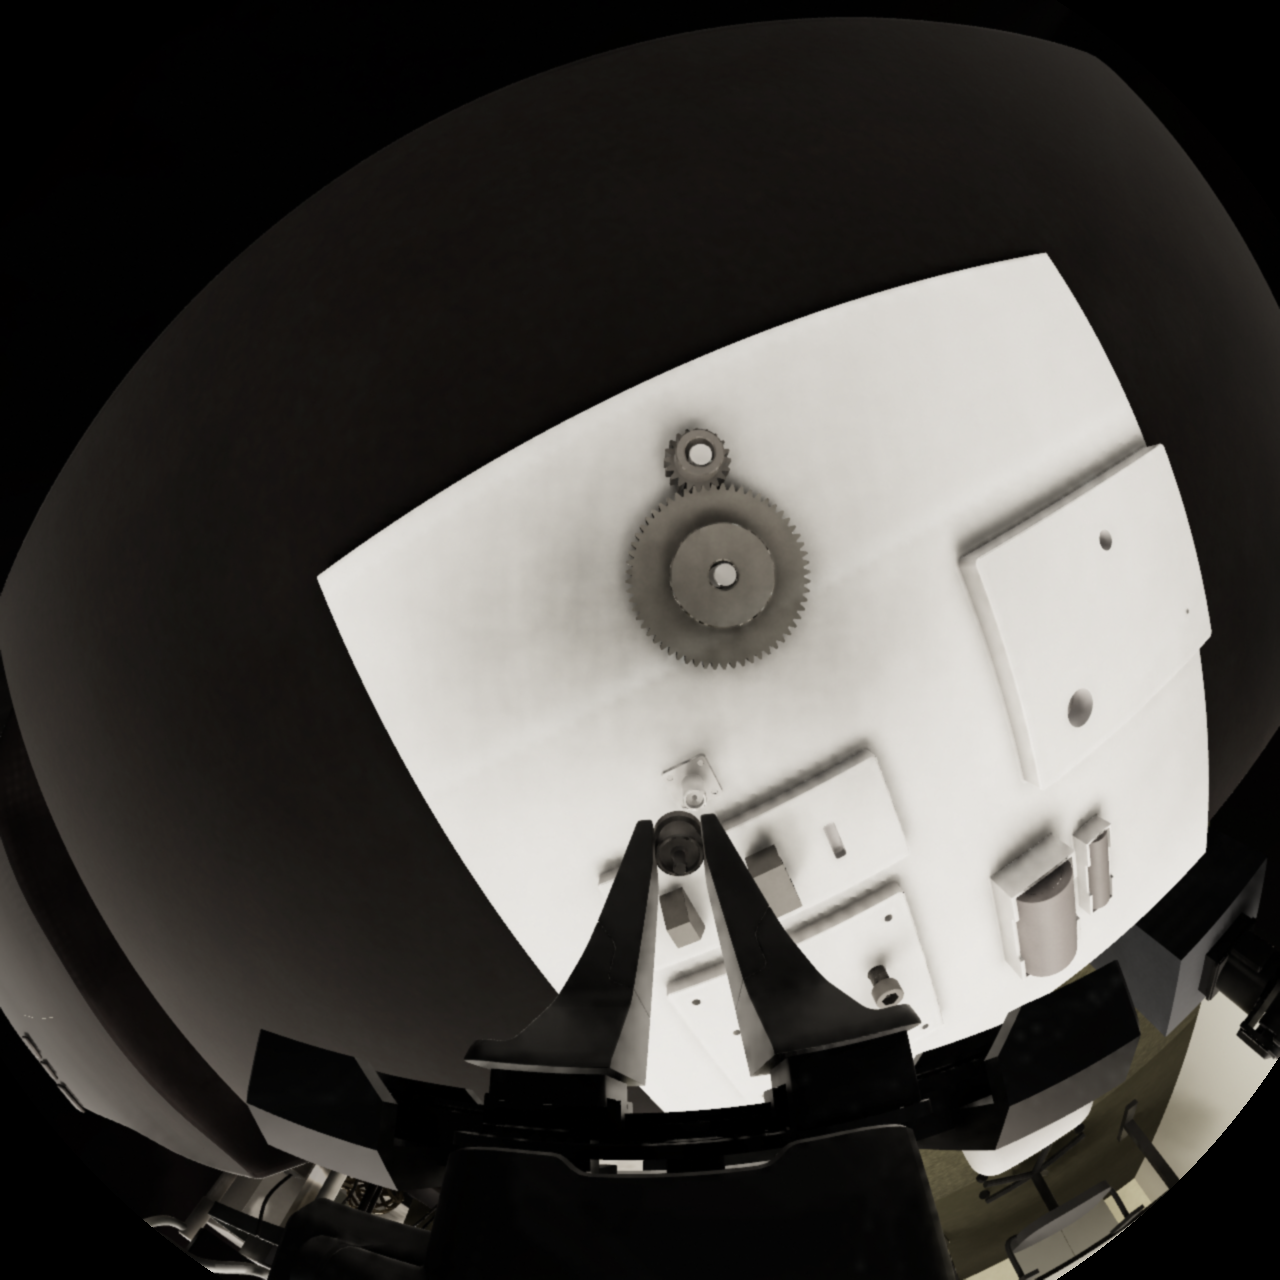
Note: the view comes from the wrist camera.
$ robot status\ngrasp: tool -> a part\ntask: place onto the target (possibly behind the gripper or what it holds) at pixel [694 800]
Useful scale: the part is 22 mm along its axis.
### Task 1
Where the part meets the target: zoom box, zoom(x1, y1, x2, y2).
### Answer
zoom(600, 760, 730, 890)
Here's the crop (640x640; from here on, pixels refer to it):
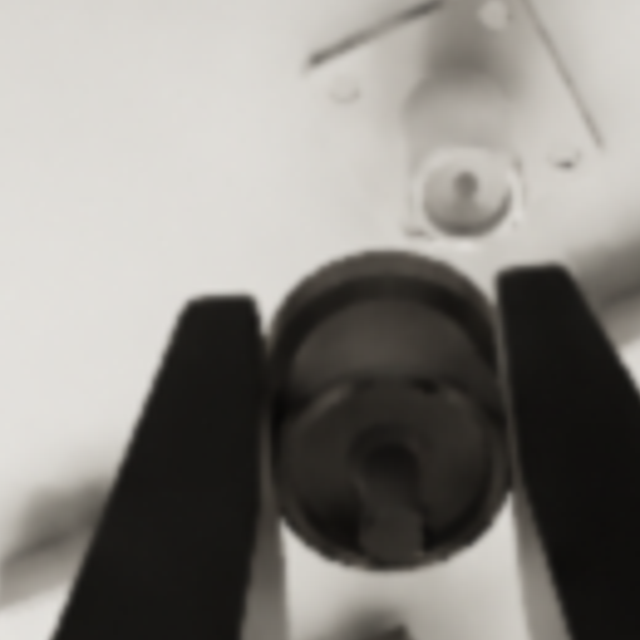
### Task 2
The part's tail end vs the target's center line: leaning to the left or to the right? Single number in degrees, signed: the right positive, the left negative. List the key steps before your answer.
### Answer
Leading end at [384, 355]
20 mm back along its center line: [394, 518]
If it were straight, that would be at [394, 516]
The difference has a component of 0.8 px to the left
At about 18.82 px/mm, that's 0.8 / 18.82 = 0.0 mm
Its tail end leans asin(0.0 / 20) = 0° that way
So: 0
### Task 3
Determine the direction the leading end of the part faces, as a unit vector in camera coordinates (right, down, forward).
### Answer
[0.04, -0.10, 0.99]
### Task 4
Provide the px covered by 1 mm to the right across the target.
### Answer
14.5
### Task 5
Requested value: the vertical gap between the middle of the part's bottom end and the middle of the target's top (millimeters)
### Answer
24.6 mm
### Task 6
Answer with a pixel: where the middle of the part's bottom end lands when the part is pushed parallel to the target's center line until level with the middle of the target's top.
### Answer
[374, 200]
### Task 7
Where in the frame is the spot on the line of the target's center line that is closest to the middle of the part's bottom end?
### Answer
[490, 352]
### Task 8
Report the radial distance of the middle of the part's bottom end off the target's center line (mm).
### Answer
6.4 mm
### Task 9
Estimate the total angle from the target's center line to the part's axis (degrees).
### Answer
0°
